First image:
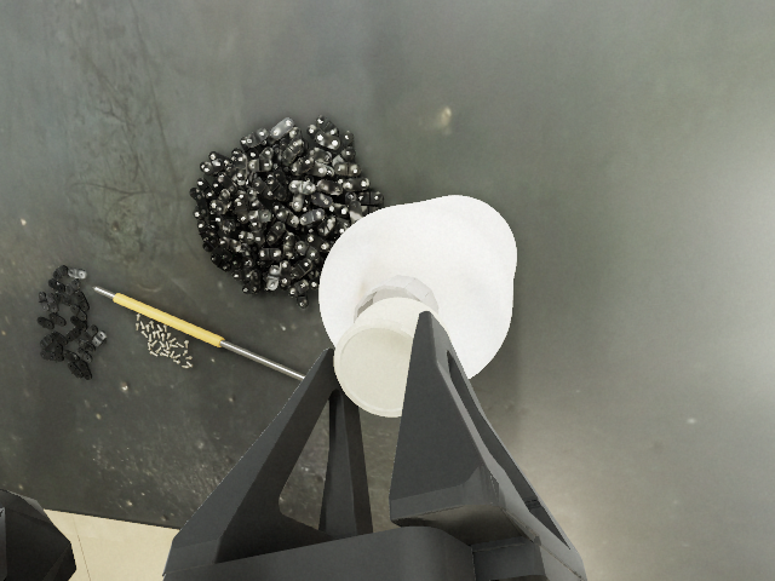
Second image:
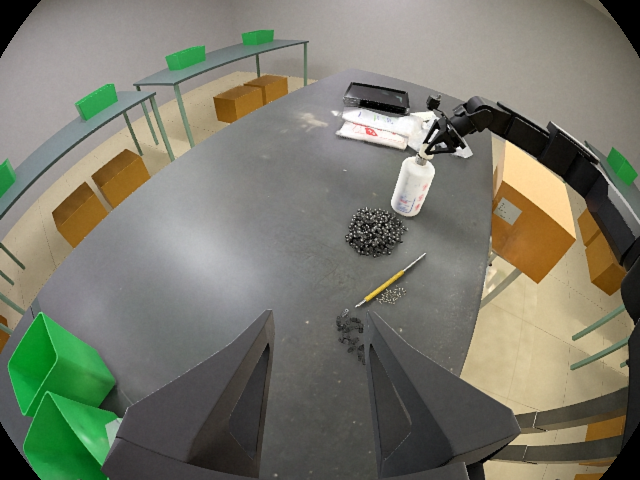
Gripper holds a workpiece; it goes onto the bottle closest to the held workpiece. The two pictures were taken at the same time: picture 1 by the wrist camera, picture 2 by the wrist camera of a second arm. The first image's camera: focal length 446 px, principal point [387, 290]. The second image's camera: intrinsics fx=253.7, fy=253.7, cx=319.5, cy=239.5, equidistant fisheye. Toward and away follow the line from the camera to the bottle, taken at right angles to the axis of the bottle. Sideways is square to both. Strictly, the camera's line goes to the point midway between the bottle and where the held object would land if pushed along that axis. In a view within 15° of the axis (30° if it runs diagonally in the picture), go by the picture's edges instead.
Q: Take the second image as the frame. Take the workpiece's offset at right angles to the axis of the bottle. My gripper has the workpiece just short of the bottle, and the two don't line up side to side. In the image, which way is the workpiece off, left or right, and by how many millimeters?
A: Right, 7.9 mm
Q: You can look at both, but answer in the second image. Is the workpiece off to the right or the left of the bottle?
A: It's off to the right.
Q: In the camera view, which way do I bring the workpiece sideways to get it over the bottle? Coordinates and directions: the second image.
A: To the left
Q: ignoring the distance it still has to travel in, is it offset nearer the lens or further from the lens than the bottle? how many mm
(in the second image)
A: further from the lens, 4.4 mm
